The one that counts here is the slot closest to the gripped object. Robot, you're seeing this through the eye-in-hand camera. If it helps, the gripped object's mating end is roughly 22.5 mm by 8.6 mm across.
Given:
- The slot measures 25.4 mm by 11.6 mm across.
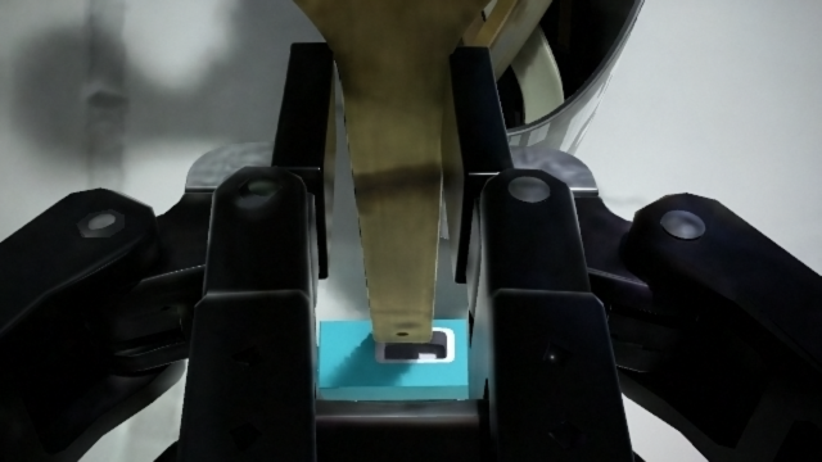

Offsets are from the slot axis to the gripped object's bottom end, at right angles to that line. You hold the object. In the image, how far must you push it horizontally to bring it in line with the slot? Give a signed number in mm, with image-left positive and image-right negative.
-5 mm

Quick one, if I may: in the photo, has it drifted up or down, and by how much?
Up, 4 mm
